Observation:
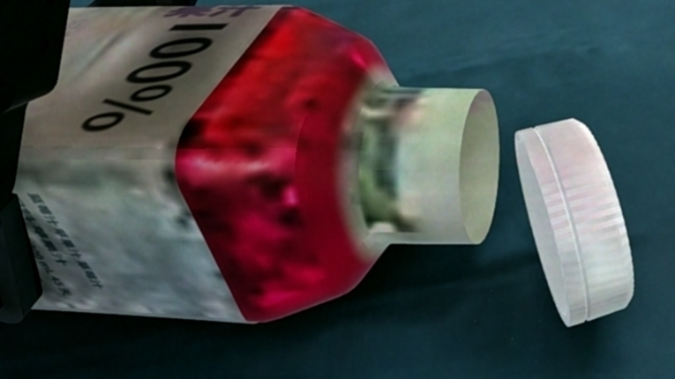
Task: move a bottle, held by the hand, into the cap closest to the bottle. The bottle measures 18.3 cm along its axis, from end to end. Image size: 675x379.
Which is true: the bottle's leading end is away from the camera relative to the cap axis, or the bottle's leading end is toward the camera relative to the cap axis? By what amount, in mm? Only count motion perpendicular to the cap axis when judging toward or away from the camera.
Away, 14.9 mm

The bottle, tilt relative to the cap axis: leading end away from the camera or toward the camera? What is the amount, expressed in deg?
Toward, 18 deg

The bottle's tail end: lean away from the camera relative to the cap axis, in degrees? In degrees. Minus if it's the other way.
18

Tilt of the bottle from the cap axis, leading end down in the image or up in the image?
Down

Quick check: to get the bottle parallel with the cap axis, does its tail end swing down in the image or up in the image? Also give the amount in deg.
Down, 16 deg
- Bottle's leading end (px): [482, 165]
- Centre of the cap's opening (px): [541, 227]
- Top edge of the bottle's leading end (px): [484, 88]
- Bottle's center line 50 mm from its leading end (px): [269, 161]
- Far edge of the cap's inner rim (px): [533, 225]
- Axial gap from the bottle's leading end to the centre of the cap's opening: 7.6 mm
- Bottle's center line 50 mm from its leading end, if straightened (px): [246, 226]
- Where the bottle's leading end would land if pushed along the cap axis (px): [516, 156]
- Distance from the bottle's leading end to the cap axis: 21.4 mm
